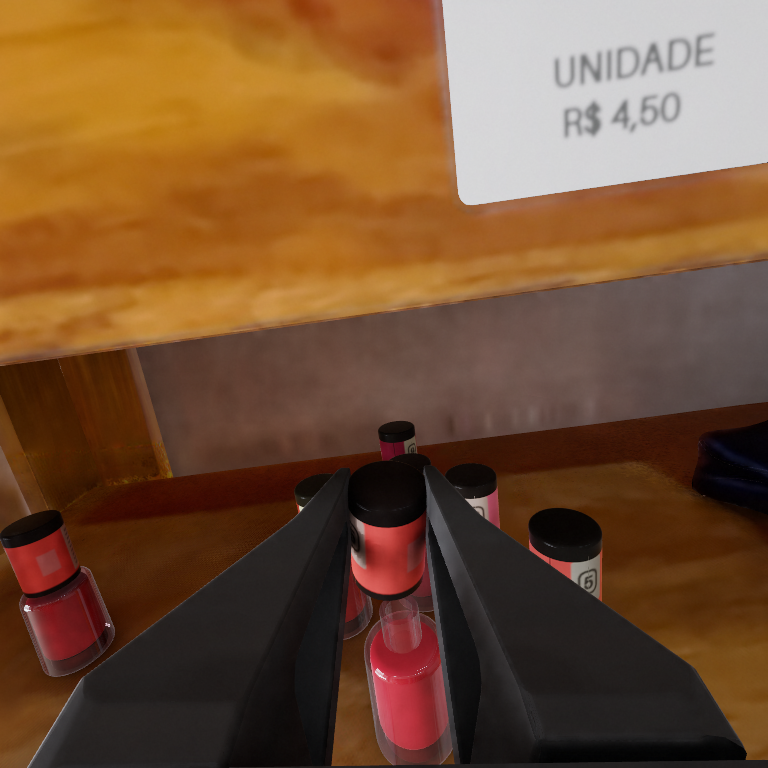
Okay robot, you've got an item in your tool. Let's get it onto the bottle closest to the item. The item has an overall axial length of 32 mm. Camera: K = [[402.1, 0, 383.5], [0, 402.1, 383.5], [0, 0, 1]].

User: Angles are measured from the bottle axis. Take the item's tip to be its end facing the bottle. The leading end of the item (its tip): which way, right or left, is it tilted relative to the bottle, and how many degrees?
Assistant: Left, 6°
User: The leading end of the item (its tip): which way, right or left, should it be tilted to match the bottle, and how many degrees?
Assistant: Right, 6°
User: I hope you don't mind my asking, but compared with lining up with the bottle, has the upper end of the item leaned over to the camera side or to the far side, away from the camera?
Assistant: Camera side
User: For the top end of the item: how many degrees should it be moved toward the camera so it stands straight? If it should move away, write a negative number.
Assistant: -10°
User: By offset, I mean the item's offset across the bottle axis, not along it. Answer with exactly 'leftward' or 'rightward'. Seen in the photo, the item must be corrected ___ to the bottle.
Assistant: rightward
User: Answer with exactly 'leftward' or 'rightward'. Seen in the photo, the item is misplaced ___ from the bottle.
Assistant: leftward
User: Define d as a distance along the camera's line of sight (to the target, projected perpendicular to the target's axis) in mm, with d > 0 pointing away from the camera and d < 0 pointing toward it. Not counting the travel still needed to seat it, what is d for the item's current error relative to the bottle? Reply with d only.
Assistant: -7.4
